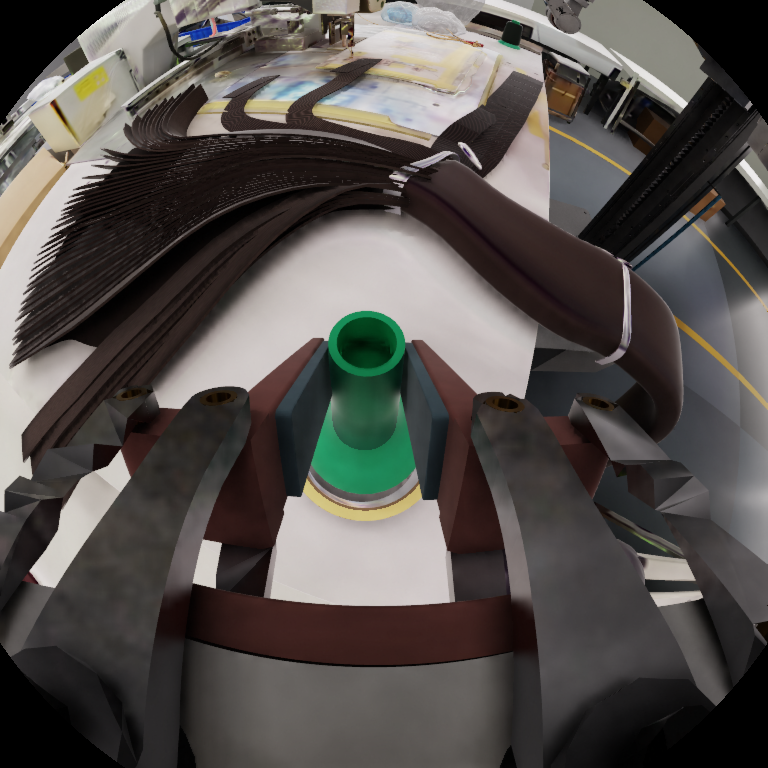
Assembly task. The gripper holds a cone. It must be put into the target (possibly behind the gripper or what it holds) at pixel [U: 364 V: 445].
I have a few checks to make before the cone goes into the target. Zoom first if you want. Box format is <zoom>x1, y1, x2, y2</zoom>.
<zoom>240, 290, 520, 570</zoom>
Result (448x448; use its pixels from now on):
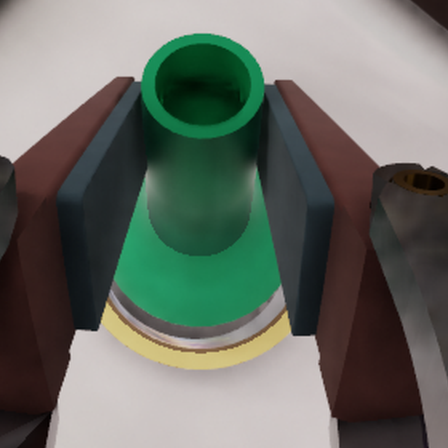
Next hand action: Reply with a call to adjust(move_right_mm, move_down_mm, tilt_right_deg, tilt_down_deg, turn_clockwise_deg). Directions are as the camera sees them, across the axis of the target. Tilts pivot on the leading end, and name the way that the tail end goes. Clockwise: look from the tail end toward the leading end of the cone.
adjust(0.3, 6.5, 0, 10, 0)
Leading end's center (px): (199, 227)
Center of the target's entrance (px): (199, 248)
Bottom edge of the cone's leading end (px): (198, 327)
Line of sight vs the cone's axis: 15°
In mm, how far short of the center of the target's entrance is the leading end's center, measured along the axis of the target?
Can't tell exactly from nearly end-on: probably 1 to 22 mm. A side view would help.
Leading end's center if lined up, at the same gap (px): (199, 246)
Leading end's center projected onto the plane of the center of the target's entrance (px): (198, 231)
